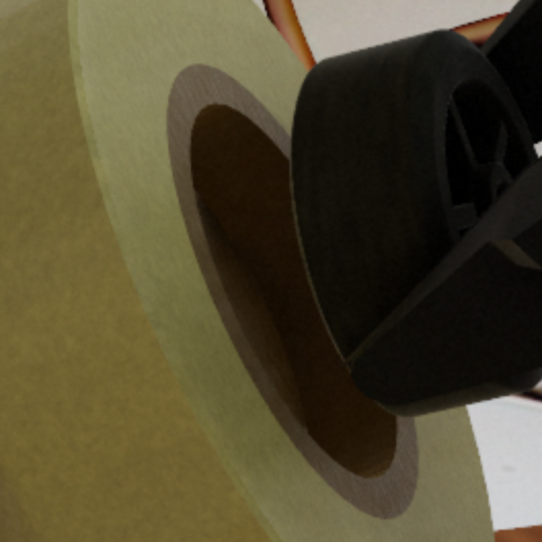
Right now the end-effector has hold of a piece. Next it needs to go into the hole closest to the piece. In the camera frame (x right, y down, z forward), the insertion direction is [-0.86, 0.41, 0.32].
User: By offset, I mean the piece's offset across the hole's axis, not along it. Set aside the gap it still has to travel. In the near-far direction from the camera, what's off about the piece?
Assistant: It's too far from the camera.
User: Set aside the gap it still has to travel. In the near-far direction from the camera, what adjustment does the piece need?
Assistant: Move it nearer the camera.
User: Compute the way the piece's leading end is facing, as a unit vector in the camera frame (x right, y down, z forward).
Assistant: [-0.90, 0.22, 0.38]
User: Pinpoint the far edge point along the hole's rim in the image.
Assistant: (350, 263)
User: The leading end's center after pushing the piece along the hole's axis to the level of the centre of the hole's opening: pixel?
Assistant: (294, 267)
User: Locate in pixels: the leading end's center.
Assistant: (349, 242)
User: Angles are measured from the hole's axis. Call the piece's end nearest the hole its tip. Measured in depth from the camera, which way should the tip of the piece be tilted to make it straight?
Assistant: Toward the camera
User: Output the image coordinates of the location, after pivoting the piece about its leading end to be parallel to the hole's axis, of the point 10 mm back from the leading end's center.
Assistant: (428, 205)
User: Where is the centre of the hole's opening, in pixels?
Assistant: (295, 289)
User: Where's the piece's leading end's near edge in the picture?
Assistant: (291, 266)
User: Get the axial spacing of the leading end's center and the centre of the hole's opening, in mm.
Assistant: 7.1
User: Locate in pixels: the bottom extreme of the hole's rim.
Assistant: (382, 475)
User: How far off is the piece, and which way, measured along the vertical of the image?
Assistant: 2.2 mm toward the top
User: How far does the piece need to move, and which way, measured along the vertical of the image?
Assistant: 2.2 mm toward the bottom
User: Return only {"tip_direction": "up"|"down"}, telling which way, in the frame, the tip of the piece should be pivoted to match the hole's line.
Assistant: {"tip_direction": "down"}
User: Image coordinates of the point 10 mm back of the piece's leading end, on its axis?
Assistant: (432, 222)
